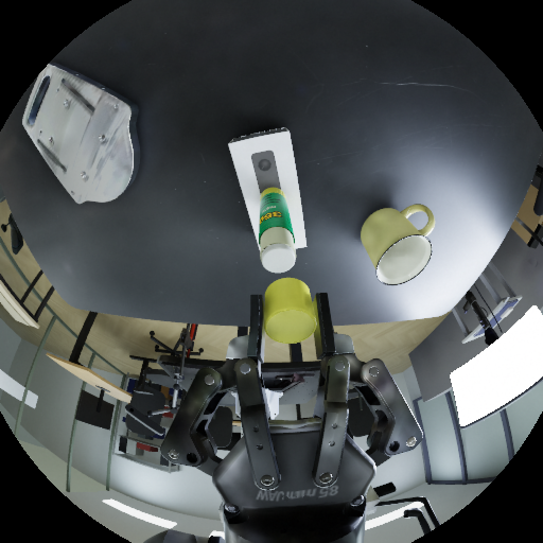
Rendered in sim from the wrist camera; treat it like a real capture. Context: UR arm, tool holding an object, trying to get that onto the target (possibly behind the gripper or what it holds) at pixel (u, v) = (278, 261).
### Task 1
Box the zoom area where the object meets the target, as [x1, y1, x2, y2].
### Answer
[200, 220, 360, 380]
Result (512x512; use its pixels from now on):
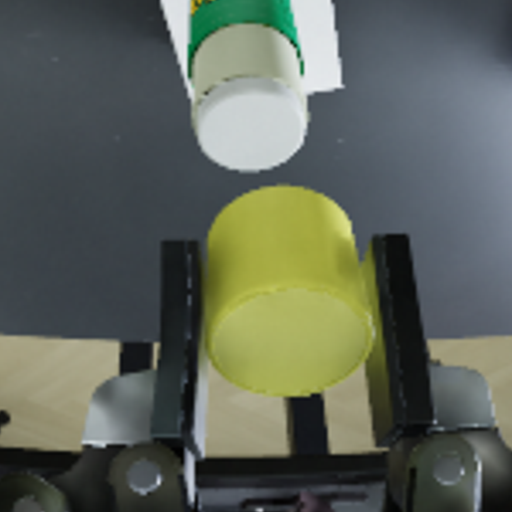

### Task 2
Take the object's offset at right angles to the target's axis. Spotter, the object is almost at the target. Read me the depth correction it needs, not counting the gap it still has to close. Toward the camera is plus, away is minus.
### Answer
+8.1 mm

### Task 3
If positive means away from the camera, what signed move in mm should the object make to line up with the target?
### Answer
-8.1 mm

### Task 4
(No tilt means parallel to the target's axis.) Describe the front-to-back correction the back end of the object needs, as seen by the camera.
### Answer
Leaning away from the camera

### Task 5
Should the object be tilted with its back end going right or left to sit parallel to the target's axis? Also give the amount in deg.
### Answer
0 deg

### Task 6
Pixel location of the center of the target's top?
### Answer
(251, 133)

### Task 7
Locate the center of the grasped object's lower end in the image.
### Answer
(280, 245)

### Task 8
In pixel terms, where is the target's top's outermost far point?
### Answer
(255, 172)

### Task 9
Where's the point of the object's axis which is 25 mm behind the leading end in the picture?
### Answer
(289, 330)

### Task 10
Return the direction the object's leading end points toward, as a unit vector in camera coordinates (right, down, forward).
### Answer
[0.00, -0.52, 0.85]

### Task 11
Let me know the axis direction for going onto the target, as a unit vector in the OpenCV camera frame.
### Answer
[-0.03, -0.69, 0.72]

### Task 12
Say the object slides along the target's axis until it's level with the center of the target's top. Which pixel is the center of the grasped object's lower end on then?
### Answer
(270, 157)
